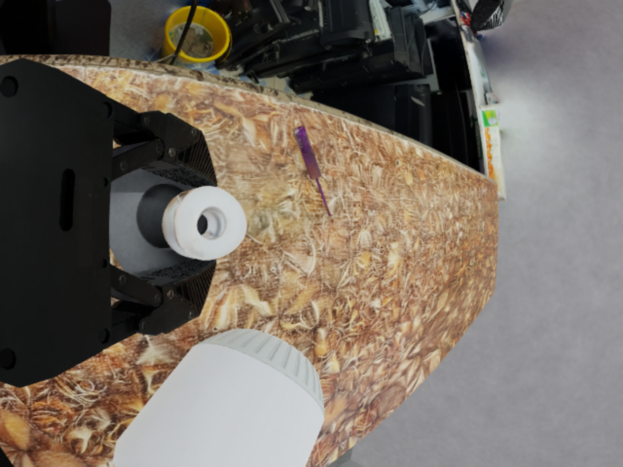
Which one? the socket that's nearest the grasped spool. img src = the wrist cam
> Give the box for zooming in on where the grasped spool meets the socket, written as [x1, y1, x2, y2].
[120, 140, 290, 310]
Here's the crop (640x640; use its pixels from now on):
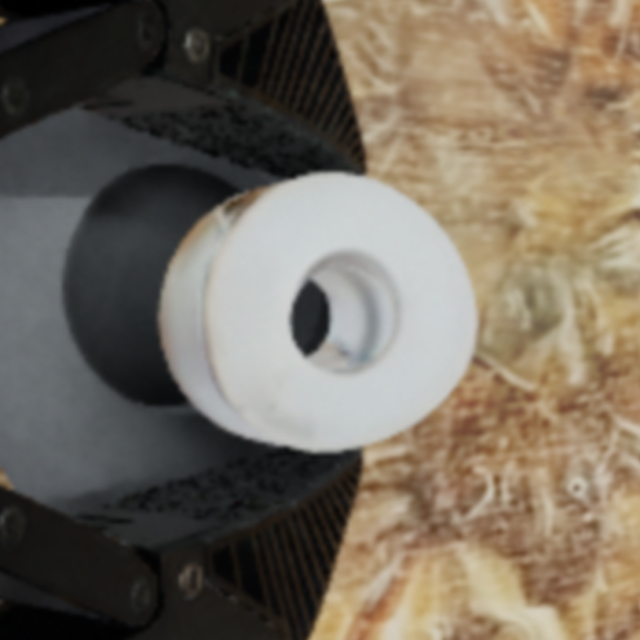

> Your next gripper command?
Shift the grasped spool 6.5 mm toward the top of the picture and 18.4 mm to the near side. Then push it straight in.

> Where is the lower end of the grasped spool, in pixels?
(288, 318)

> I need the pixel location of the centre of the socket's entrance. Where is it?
(196, 287)

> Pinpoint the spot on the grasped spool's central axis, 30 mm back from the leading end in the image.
(345, 319)

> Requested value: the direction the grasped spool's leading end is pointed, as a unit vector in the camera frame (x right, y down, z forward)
[-0.68, -0.03, 0.73]

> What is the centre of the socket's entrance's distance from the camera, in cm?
21.7 cm

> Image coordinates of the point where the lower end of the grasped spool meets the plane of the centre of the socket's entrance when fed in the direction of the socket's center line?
(282, 318)
